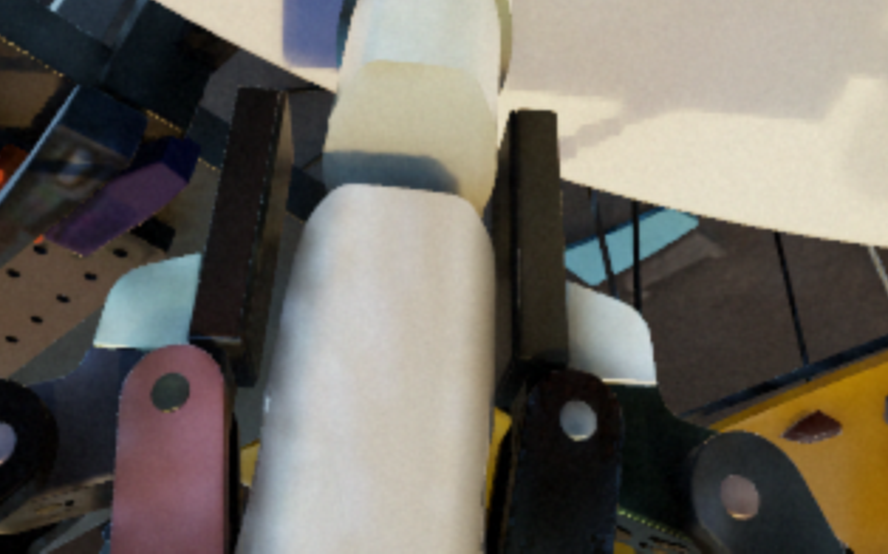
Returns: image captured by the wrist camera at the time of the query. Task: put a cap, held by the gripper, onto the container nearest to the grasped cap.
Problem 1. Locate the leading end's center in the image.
(394, 271)
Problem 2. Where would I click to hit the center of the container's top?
(409, 170)
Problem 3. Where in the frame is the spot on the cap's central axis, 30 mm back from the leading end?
(368, 500)
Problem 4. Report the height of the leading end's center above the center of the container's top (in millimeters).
5.4 mm
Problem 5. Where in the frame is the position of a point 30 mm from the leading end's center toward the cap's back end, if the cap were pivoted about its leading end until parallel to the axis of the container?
(370, 484)
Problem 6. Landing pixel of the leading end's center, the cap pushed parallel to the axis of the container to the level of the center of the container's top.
(398, 241)
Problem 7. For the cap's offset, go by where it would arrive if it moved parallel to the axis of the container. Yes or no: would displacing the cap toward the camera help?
Yes
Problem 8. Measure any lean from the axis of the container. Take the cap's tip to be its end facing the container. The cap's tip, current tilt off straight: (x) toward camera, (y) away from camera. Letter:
x
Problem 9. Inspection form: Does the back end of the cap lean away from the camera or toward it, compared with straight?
The back end leans 10° away from the camera.
